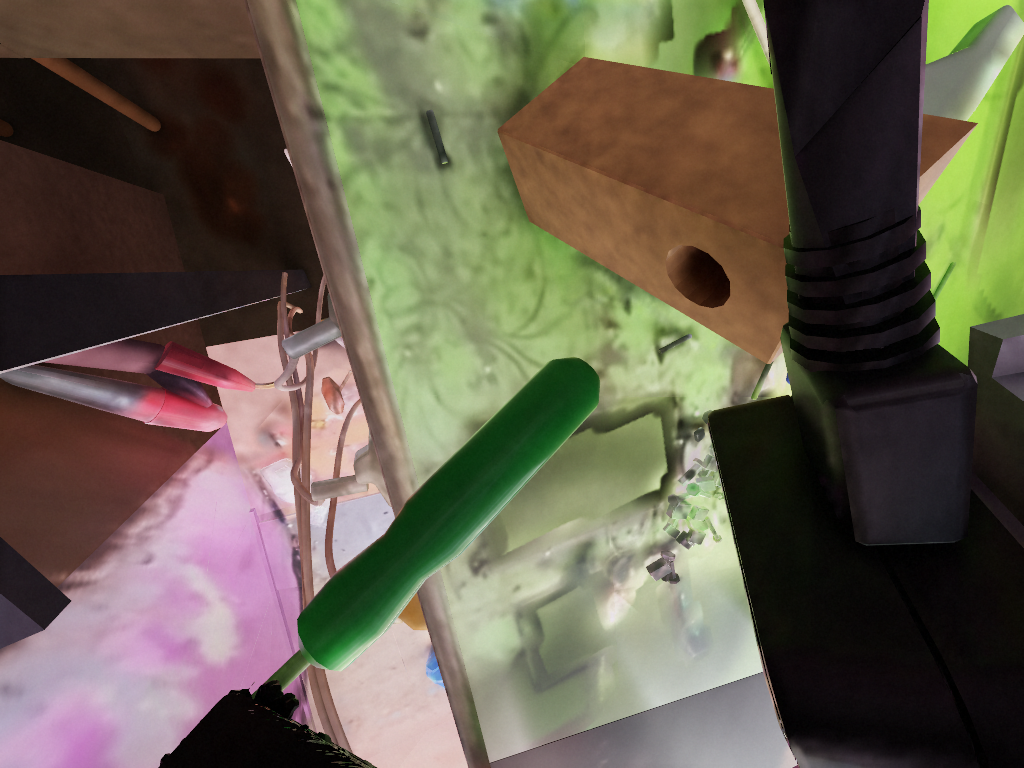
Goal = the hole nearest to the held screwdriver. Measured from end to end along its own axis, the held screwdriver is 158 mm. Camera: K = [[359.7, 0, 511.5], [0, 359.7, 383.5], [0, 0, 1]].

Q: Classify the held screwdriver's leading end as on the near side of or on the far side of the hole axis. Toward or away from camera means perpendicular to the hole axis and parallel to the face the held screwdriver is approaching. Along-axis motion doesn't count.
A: Far side
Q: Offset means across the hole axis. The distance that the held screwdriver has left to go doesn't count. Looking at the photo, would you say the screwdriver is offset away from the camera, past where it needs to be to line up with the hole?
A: Yes
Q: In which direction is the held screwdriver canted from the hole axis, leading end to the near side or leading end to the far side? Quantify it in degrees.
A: 13.2 degrees to the far side
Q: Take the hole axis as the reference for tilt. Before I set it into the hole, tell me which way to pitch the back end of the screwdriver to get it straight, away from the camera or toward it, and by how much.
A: Away from the camera by 13.2°
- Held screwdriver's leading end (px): [584, 371]
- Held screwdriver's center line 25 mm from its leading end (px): [517, 439]
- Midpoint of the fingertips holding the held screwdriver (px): [213, 734]
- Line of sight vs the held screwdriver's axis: 64.1 degrees
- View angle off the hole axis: 57.3 degrees
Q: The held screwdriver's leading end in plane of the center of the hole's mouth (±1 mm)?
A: No
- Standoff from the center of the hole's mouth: 34 mm
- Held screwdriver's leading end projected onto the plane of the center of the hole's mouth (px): [678, 287]
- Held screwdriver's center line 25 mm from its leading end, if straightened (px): [513, 436]
